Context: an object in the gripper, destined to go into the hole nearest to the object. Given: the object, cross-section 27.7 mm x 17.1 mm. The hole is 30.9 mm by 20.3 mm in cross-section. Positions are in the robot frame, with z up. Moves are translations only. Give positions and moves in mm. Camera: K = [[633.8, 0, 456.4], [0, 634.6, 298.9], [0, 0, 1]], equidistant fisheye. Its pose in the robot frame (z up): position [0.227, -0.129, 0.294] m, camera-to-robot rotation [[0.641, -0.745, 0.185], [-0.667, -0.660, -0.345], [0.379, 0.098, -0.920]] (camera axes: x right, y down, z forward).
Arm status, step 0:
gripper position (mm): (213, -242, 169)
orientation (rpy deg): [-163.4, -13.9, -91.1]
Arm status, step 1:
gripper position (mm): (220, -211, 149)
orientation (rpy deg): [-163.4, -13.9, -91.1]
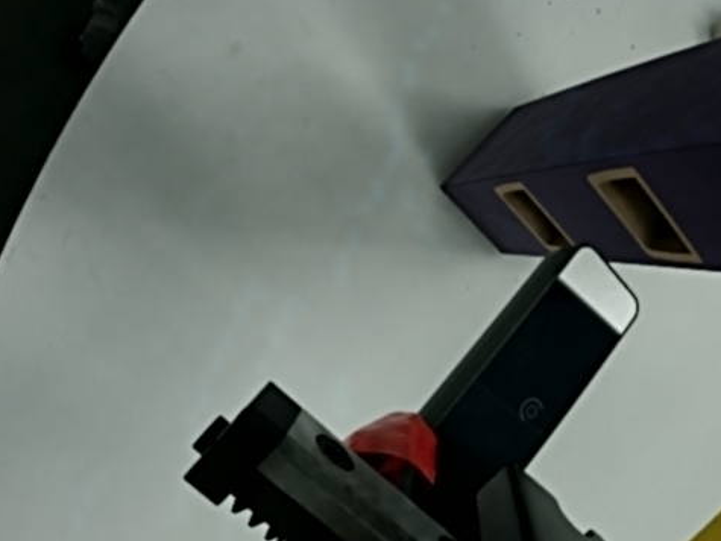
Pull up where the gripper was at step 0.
(213, -242, 169)

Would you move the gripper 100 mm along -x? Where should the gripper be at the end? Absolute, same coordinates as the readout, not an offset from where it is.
(120, -211, 149)
